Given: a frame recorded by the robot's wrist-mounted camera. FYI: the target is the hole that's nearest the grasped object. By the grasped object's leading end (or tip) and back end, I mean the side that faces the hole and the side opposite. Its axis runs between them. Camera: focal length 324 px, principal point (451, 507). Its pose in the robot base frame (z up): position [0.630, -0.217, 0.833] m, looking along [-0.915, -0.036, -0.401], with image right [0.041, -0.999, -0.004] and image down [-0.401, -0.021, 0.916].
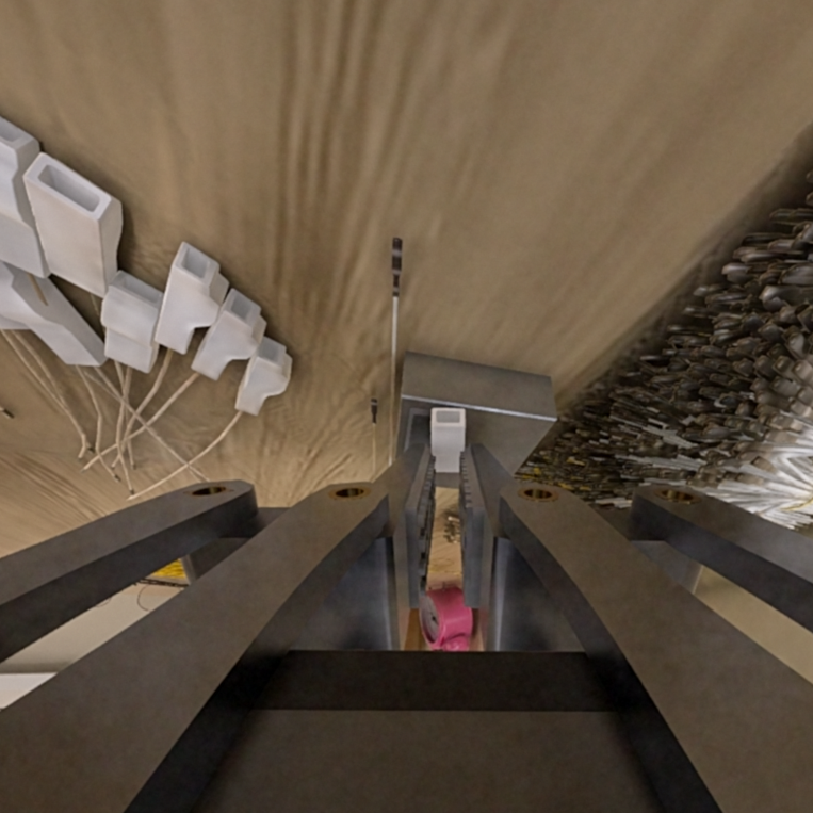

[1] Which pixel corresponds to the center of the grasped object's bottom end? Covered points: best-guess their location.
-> (448, 435)

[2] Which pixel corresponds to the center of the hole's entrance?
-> (428, 443)

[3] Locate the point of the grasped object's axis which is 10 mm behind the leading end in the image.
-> (447, 460)

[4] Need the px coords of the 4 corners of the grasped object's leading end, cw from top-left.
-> (431, 407), (465, 407), (461, 457), (434, 456)

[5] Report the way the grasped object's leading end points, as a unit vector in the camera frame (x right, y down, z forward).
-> [0.01, -0.91, 0.41]

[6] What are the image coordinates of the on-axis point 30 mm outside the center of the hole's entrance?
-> (425, 519)

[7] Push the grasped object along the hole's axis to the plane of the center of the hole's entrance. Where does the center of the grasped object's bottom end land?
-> (448, 426)

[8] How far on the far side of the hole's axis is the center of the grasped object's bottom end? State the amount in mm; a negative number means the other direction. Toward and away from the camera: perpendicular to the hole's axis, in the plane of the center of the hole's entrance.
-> -10.5

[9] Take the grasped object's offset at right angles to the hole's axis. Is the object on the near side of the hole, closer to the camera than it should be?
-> Yes

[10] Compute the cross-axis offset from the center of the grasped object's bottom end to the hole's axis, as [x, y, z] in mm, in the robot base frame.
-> [-10.4, 7.0, 0.0]

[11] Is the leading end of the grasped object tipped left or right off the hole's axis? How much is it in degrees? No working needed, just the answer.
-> 0°

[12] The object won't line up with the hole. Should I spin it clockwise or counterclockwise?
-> Spin it 11° clockwise.

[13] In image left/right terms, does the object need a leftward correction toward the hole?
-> Yes

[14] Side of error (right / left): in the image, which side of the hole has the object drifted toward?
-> Right

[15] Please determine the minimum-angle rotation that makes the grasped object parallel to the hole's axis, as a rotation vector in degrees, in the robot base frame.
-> [0, 0, 0]

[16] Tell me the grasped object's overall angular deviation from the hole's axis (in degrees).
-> 0°
